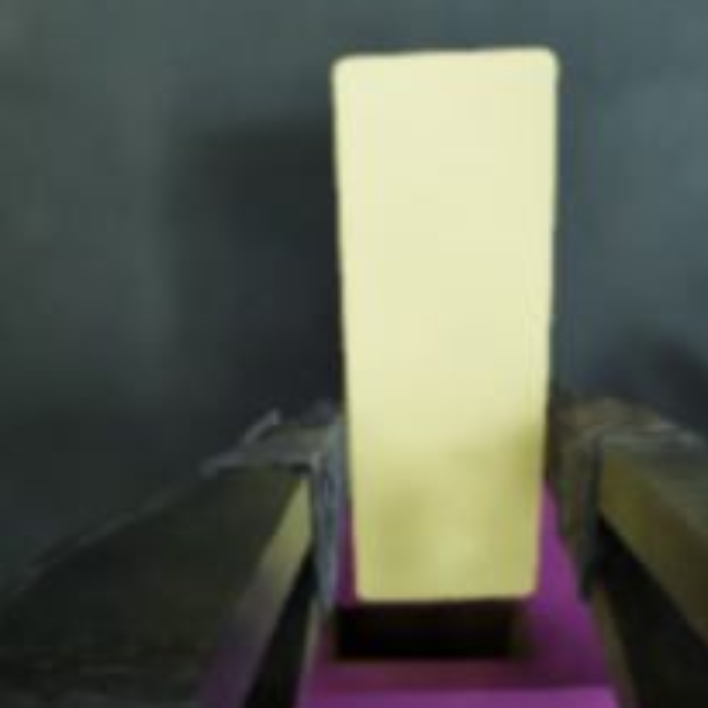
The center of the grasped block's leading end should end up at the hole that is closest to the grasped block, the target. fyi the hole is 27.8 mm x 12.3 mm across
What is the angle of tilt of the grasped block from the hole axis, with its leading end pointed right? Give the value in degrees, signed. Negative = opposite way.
4
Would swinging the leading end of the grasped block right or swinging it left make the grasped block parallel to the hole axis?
left
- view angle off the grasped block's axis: 56 degrees
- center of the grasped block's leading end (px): (444, 583)
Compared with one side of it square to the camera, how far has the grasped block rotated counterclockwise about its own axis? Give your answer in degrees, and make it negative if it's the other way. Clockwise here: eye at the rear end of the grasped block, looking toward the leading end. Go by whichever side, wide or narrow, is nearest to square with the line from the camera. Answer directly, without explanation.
3
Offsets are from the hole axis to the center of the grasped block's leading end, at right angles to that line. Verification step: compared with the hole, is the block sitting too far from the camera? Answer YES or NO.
YES
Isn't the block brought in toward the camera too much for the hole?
No
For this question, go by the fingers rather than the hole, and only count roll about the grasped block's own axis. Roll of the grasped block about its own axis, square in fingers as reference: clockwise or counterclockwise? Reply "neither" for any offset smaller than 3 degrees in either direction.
neither
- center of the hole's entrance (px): (427, 632)
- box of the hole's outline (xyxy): [335, 604, 523, 660]
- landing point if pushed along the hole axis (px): (441, 626)
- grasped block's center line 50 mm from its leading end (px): (443, 256)
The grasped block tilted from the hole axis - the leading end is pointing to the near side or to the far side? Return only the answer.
near side
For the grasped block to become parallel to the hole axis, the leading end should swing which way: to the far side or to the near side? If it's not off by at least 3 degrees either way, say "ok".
far side
